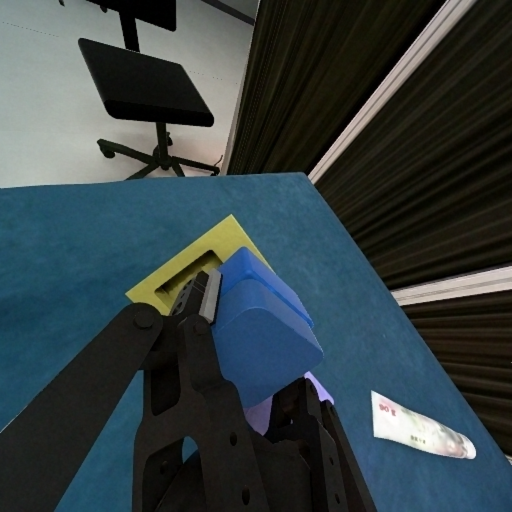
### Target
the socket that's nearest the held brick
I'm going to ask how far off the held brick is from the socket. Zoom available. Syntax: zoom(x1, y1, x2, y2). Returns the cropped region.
zoom(110, 160, 400, 450)
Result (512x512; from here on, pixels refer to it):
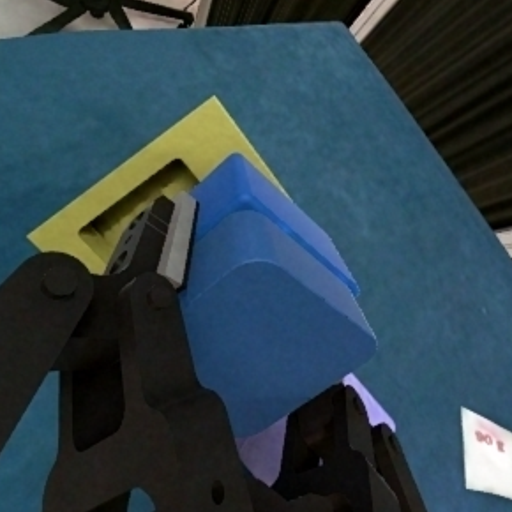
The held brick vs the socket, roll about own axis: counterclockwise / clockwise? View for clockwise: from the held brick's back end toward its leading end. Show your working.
Across its leading end, its midline runs from (184, 286) to (288, 197)
Matched to the socket, that would run from (177, 281) to (294, 204)
So it's rolled about 8° counterclockwise
Answer: counterclockwise
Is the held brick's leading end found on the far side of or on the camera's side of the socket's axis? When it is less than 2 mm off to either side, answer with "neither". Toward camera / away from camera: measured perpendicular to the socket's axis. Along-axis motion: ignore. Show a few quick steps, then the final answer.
Leading end at (234, 244), socket at (168, 242)
Gap along the axis ≈ 27.7 mm
Pushed straight in, it lands at (233, 221)
Its miss has a component of 32.9 px towards the camera
Scale that way ≈ 1.79 px/mm
Offset = 32.9 / 1.79 = 18.4 mm
Answer: camera's side
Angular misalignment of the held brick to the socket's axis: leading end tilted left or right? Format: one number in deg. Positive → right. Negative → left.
-7
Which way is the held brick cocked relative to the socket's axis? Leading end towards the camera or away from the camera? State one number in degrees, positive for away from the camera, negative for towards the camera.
-14
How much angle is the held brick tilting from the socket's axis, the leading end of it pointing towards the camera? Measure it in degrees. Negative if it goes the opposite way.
14
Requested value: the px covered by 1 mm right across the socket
1.9
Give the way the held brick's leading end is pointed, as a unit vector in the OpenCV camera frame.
[-0.16, -0.43, 0.89]
